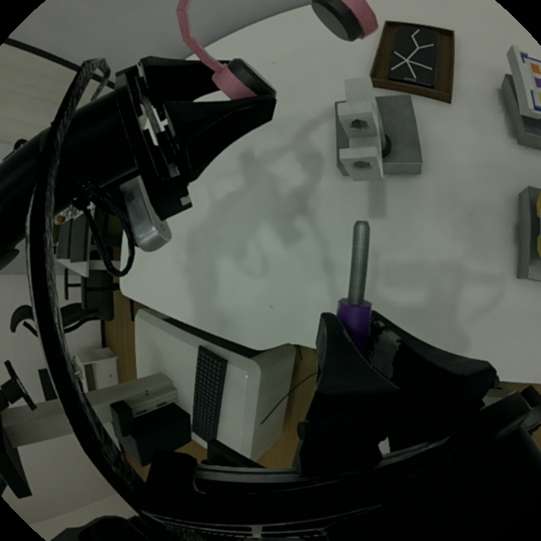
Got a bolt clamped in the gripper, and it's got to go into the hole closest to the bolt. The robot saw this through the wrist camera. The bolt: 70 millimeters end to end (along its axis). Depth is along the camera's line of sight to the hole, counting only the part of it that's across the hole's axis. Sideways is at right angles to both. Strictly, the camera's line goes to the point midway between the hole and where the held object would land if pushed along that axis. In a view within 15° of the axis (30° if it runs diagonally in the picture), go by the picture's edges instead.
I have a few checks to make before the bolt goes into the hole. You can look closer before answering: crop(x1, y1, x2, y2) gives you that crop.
crop(270, 130, 440, 300)
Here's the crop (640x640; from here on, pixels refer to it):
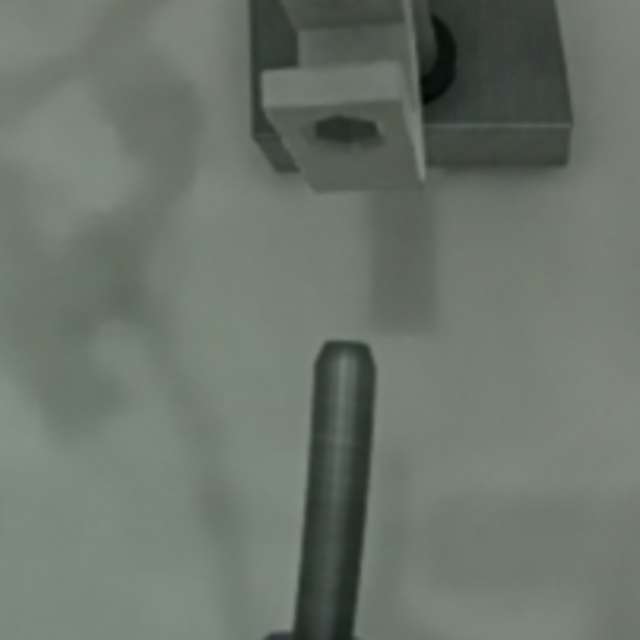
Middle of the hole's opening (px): [344, 135]
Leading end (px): [346, 342]
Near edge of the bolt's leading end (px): [346, 340]
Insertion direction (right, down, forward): [0.06, -1.00, -0.02]
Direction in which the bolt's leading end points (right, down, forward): [0.04, -0.99, -0.16]
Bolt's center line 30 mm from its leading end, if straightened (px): [334, 590]
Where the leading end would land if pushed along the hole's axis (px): [343, 117]

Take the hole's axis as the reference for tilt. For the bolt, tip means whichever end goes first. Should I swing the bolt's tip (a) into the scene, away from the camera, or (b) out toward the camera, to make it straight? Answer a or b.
a

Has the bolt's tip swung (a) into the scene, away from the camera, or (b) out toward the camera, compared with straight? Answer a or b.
b

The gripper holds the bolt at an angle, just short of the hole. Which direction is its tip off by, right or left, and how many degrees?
Right, 2 degrees

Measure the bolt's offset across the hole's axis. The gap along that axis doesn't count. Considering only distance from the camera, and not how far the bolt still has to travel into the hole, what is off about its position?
It is too close to the camera
